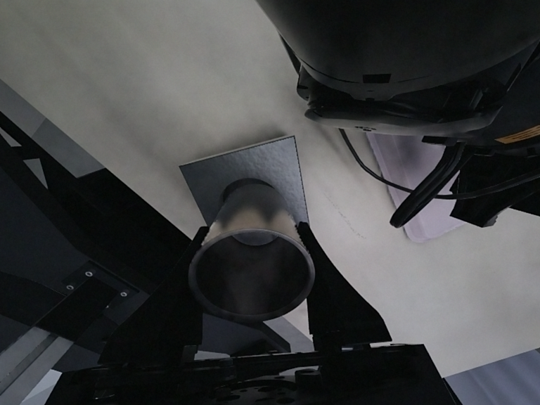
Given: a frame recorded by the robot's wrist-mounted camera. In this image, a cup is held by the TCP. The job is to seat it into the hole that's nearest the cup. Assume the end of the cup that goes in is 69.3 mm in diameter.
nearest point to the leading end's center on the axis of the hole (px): (249, 215)
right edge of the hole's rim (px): (281, 212)
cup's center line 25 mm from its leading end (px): (255, 229)
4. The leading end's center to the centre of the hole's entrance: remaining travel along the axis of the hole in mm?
Hard to tell at this size: about 0 to 19 mm. A closer look would settle it.
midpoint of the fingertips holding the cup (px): (254, 230)
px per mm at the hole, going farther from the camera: 0.8
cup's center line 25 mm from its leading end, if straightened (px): (254, 230)
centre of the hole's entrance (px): (250, 209)
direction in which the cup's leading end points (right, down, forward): [-0.06, -0.38, 0.92]
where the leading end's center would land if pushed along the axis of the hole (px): (256, 210)
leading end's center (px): (256, 216)
